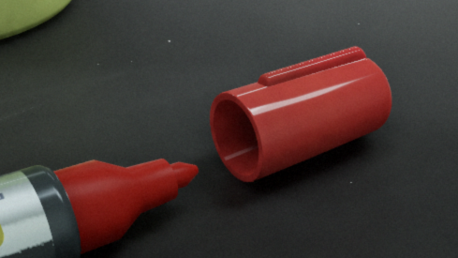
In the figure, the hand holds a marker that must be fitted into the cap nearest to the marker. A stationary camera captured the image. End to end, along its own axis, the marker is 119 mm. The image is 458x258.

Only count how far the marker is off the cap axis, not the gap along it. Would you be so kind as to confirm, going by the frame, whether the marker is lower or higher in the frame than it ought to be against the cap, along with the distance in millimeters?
Lower, 3 mm
